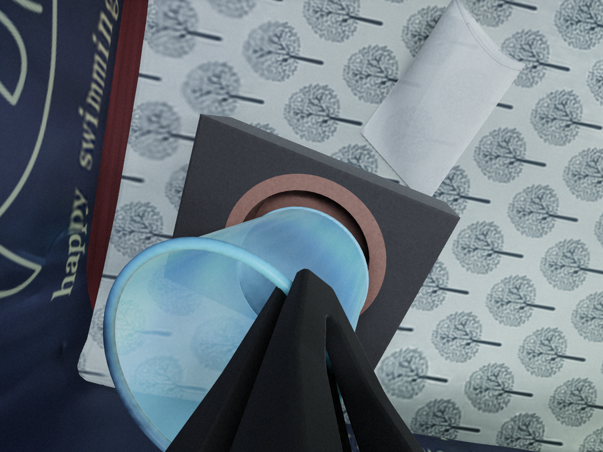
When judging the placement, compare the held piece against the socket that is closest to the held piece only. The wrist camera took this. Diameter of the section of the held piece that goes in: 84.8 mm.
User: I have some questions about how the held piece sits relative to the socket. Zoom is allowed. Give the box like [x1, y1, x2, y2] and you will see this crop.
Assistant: [130, 122, 460, 452]
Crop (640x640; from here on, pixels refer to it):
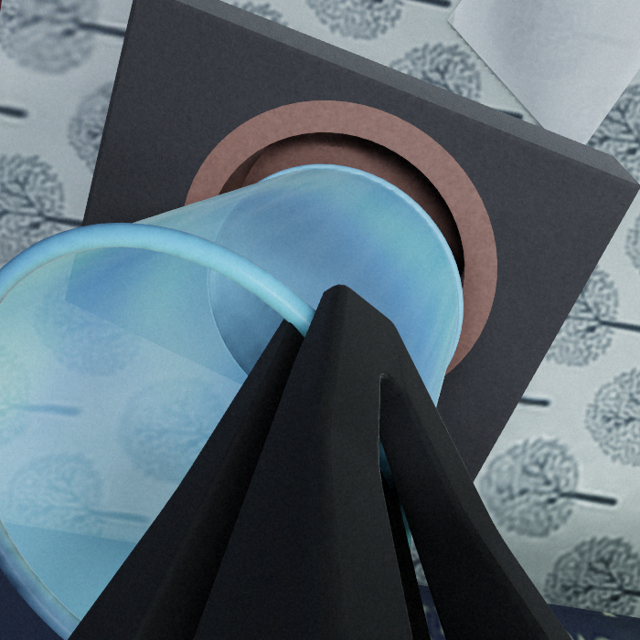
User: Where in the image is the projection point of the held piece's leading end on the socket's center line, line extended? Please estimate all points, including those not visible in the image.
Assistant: (322, 274)
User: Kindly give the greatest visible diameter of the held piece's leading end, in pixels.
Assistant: 268
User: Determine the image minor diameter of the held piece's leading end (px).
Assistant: 239
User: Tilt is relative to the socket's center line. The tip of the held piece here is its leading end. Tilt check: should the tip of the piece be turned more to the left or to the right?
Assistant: left
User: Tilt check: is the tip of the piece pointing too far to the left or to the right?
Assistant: right
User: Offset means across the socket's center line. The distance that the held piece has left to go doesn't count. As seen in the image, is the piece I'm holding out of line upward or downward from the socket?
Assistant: downward
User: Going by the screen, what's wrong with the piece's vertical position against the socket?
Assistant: It's low
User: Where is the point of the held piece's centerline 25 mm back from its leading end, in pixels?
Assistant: (300, 325)
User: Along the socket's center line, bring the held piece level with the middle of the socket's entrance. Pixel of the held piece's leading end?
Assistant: (335, 284)
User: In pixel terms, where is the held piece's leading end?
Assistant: (328, 295)
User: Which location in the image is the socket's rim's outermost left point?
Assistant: (206, 252)
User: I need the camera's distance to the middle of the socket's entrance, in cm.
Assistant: 20.5 cm
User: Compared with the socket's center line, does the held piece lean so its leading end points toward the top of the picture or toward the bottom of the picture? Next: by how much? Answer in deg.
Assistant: 5° down
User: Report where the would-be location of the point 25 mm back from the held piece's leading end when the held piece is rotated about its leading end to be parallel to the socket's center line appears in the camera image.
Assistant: (306, 332)
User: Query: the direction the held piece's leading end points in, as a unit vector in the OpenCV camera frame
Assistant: [0.31, -0.19, 0.93]
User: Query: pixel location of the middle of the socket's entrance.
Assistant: (329, 263)
